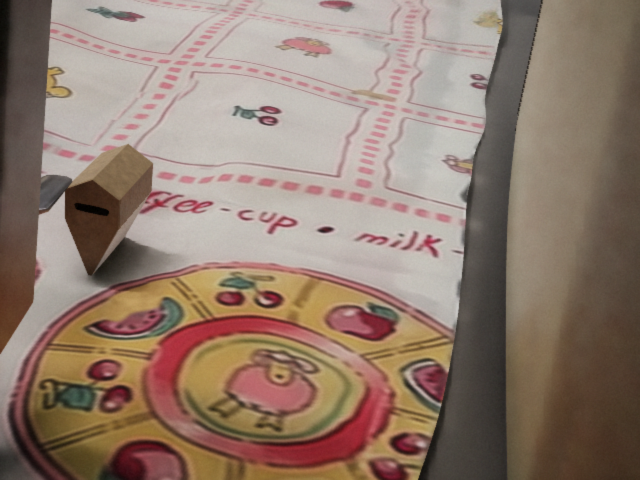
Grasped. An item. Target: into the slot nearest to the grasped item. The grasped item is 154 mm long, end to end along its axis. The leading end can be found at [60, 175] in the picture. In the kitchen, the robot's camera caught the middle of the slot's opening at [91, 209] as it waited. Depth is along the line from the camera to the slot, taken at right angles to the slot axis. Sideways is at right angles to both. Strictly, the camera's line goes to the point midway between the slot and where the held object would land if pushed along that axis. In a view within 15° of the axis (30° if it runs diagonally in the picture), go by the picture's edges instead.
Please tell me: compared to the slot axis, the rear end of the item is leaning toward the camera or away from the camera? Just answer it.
toward
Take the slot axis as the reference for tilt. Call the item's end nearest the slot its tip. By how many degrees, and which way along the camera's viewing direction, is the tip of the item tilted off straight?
9° away from the camera
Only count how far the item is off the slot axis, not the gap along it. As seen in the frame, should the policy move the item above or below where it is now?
Below
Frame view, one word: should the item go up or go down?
down
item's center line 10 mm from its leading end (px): [47, 190]
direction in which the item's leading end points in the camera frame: [0.06, -0.39, 0.92]
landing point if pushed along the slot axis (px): [61, 174]
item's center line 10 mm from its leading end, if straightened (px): [41, 193]
